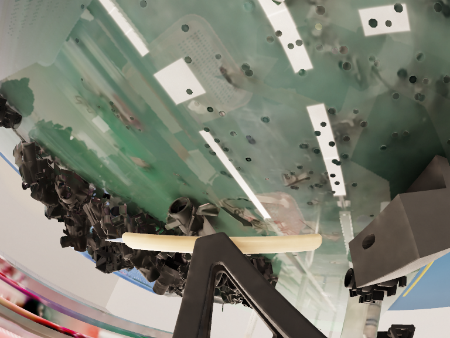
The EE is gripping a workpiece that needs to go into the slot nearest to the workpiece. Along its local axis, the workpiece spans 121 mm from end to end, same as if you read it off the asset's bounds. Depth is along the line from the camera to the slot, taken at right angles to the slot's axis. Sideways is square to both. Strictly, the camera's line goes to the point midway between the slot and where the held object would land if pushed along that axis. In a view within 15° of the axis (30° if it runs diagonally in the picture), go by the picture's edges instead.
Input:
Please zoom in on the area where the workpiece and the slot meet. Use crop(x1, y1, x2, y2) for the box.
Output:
crop(200, 118, 420, 338)
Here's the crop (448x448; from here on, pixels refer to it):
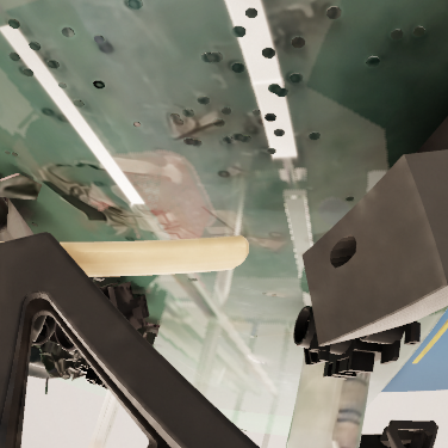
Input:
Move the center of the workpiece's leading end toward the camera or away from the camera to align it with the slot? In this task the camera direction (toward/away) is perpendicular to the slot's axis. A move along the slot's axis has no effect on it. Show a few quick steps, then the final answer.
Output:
Leading end at [241, 252], slot at [342, 251]
Gap along the axis ≈ 32.5 mm
Pushed straight in, it lands at [346, 238]
Its miss has a component of 4.5 px toward the camera
Scale that way ≈ 1.82 px/mm
Offset = 4.5 / 1.82 = 2.5 mm
=> away
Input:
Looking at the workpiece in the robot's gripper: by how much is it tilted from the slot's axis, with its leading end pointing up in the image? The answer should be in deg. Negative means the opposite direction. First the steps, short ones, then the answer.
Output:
Leading end at [241, 252]
30 mm back along its center line: [127, 259]
If it were straight, that would be at [127, 261]
The difference has a component of 1.9 px up in the image
At about 3.96 px/mm, that's 1.9 / 3.96 = 0.5 mm
Its back end leans asin(0.5 / 30) = 1° that way, so its leading end points down in the image
=> -1
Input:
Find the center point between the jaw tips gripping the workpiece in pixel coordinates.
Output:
[24, 249]
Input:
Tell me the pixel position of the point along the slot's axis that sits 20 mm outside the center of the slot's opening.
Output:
[281, 260]
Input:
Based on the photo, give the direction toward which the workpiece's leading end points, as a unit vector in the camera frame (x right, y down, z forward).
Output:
[1.00, -0.02, -0.06]
